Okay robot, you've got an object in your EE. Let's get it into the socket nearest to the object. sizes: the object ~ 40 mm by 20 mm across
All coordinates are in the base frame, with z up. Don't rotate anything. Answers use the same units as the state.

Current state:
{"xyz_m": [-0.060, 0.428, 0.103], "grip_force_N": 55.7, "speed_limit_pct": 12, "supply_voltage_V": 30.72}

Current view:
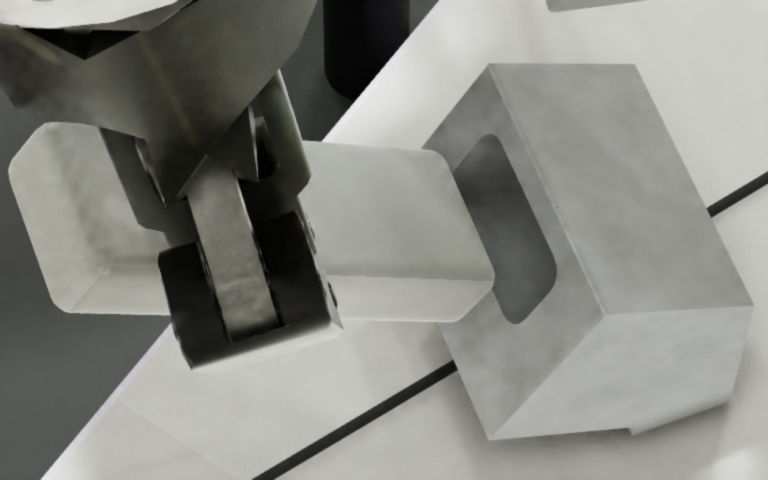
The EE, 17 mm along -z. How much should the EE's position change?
[0.000, 0.000, -0.017]
